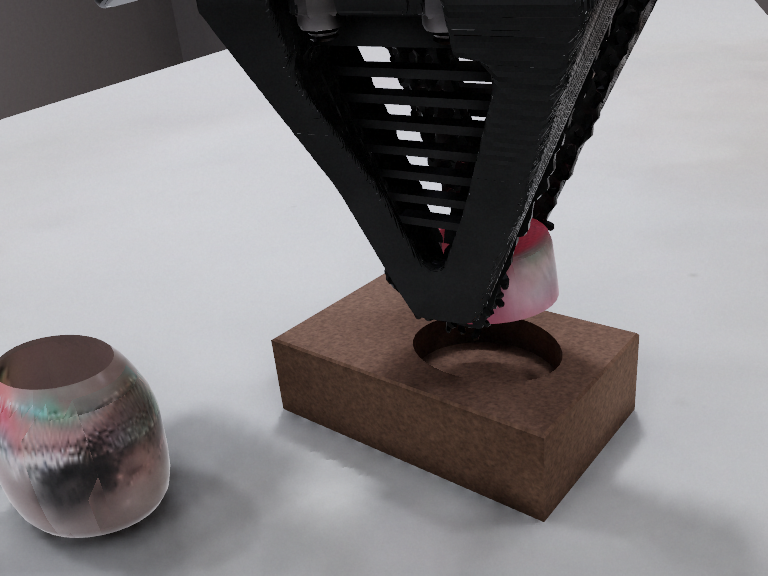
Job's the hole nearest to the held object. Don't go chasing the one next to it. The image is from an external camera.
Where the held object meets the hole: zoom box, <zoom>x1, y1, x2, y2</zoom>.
<zoom>360, 170, 670, 480</zoom>
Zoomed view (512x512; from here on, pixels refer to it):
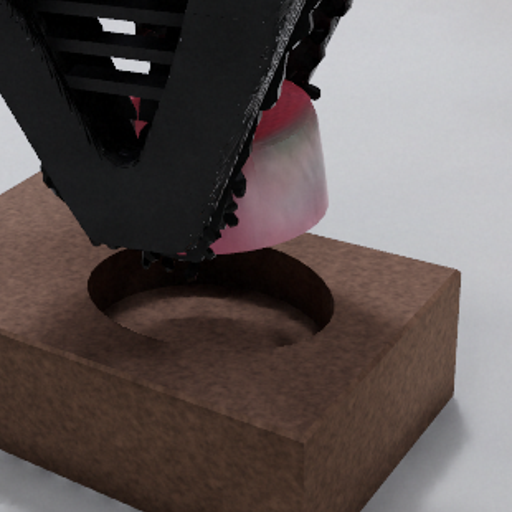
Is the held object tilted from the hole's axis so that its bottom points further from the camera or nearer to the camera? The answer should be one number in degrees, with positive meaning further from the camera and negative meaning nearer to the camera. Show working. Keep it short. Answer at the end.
If it were straight, the held object would be seen about 64° from end-on
It's seen about 63° from end-on
Its top leans 64 - 63 = 1° nearer to the camera, so its bottom points further from the camera
=> 1
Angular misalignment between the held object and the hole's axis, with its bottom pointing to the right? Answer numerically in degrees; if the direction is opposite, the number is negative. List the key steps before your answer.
Bottom at (206, 201)
10 mm back along its center line: (194, 134)
If it were straight, that would be at (204, 133)
The difference has a component of 10.0 px to the left
At about 7.63 px/mm, that's 10.0 / 7.63 = 1.3 mm
Its top leans asin(1.3 / 10) = 7° that way, so its bottom points to the right
=> 7
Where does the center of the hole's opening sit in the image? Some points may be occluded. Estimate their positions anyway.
(210, 288)
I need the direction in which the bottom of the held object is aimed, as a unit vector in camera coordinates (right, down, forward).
[0.22, 0.88, 0.42]
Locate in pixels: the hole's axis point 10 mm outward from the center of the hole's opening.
(208, 225)
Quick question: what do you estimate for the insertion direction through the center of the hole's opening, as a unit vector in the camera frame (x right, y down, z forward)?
[0.09, 0.90, 0.42]
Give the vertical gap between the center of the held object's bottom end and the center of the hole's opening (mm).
13.5
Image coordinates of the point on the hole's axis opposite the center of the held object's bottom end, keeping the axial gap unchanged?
(207, 202)
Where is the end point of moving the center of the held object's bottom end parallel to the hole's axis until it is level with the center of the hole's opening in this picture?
(210, 287)
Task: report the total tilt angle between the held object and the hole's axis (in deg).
8
